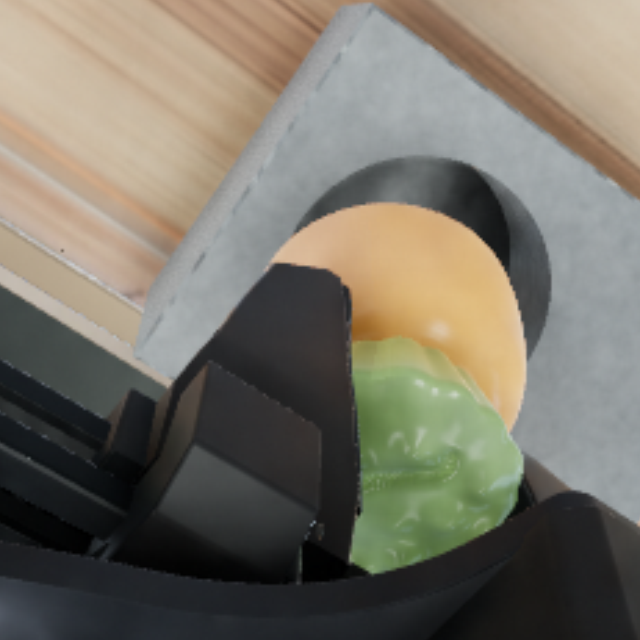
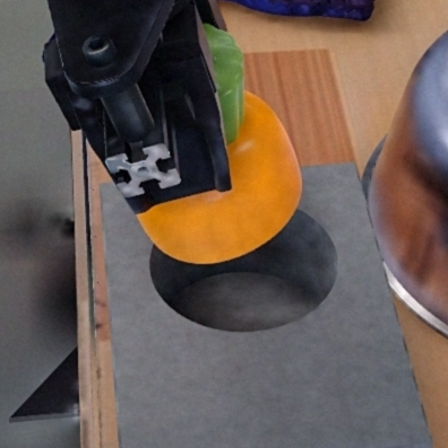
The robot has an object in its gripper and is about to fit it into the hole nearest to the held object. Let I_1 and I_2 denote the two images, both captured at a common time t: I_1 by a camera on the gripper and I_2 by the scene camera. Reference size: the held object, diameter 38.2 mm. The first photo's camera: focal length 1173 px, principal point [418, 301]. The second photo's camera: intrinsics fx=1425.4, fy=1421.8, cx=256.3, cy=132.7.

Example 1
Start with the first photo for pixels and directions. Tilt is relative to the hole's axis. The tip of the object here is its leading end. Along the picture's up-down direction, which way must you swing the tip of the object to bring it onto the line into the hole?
Downward
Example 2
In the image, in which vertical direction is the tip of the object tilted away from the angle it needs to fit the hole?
Up
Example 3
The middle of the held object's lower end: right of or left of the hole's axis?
left
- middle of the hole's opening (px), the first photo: [417, 295]
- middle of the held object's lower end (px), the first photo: [385, 319]
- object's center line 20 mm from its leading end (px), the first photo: [386, 395]
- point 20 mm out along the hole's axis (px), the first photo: [441, 328]
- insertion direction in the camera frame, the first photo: [-0.17, -0.23, 0.96]
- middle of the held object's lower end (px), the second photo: [223, 200]
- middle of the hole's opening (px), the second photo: [243, 261]
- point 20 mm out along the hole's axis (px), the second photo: [244, 199]
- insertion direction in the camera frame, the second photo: [-0.01, 0.75, 0.66]
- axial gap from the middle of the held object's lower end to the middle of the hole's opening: 14.3 mm
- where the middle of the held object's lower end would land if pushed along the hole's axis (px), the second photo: [223, 244]
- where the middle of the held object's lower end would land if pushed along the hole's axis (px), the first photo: [372, 296]
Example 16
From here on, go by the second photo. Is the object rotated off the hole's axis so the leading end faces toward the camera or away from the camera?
away
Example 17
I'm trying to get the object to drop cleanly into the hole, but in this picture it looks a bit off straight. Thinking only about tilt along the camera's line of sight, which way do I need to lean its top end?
Away from the camera
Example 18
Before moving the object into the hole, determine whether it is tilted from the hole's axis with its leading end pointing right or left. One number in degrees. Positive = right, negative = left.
16
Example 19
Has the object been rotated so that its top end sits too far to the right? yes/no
no
